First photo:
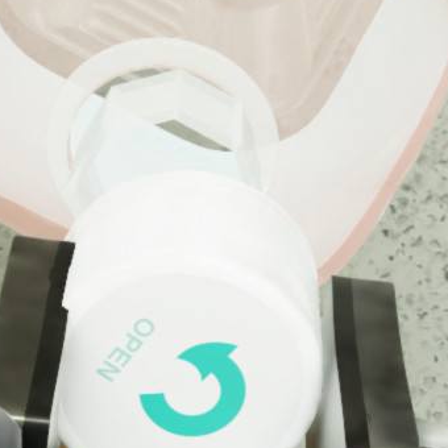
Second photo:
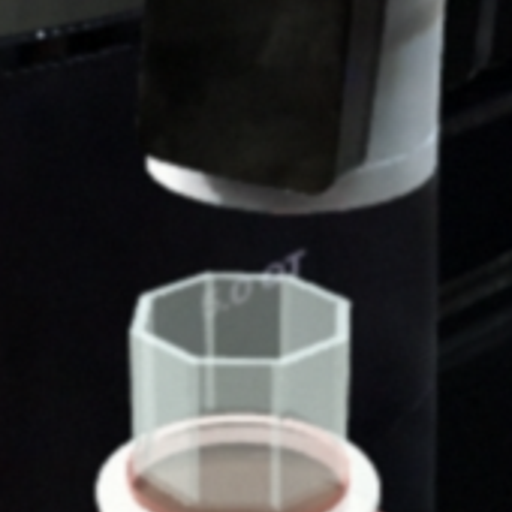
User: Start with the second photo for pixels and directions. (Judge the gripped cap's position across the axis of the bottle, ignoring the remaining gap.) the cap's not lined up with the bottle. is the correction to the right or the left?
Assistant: to the left

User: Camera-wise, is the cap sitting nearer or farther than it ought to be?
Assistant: farther

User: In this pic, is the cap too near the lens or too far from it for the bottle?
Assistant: Too far
